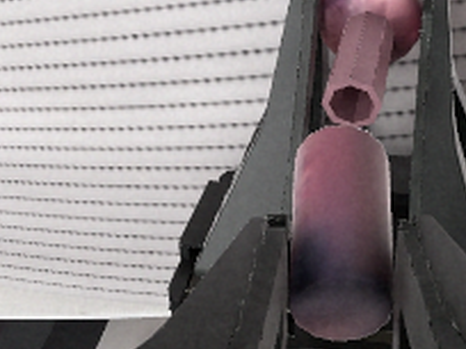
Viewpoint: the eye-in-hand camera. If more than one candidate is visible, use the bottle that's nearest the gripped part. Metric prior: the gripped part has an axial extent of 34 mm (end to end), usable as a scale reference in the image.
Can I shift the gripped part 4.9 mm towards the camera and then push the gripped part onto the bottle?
No. That move goes the wrong way. Tilt the gripped part's rear end 8° left and 3° away from the camera, pivoting on its leading end. Shift the gripped part 4.9 mm away from the camera. Then guide it straight on.
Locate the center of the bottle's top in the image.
[351, 105]
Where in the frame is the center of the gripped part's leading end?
[341, 161]
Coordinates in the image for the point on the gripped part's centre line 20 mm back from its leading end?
[341, 243]
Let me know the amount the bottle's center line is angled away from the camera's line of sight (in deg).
36
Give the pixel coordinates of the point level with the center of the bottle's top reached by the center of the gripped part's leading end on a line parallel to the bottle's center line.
[357, 86]
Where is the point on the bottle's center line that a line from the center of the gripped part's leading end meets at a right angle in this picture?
[334, 180]
